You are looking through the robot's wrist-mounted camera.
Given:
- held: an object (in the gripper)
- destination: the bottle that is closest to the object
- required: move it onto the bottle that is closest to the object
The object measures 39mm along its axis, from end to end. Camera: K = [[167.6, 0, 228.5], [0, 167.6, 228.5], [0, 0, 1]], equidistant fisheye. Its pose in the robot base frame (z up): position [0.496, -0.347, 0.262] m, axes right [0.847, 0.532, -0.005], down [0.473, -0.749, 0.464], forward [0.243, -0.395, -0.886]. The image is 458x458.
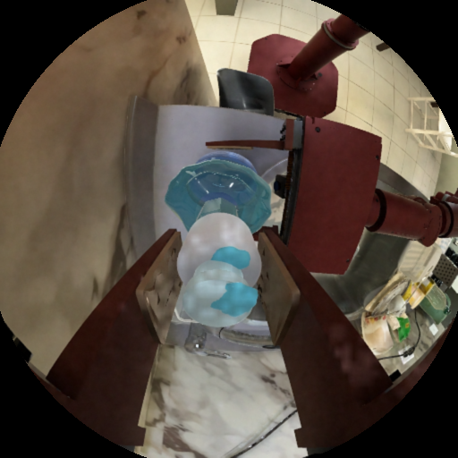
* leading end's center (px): (219, 245)
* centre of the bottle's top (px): (216, 232)
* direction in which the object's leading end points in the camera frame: [-0.03, -0.36, 0.93]
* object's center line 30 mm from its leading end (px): (218, 288)

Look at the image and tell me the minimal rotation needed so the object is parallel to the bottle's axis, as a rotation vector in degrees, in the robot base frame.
[7, 2, 0]

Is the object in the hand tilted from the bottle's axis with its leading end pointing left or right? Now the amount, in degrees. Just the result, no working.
left, 1°

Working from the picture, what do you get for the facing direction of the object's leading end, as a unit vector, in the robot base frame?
[0.03, -0.12, -0.99]
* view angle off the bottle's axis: 29°

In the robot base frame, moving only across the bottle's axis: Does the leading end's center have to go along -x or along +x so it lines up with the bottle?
-x

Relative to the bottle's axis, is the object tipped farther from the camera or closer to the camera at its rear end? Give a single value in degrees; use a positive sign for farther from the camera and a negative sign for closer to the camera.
-7
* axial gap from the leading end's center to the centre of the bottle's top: 11.9 mm
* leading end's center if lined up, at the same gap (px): (214, 244)
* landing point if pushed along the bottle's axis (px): (221, 232)

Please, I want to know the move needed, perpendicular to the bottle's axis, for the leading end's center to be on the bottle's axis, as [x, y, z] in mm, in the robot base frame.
[-2.2, -1.0, 0.0]
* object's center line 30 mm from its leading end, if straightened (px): (215, 295)
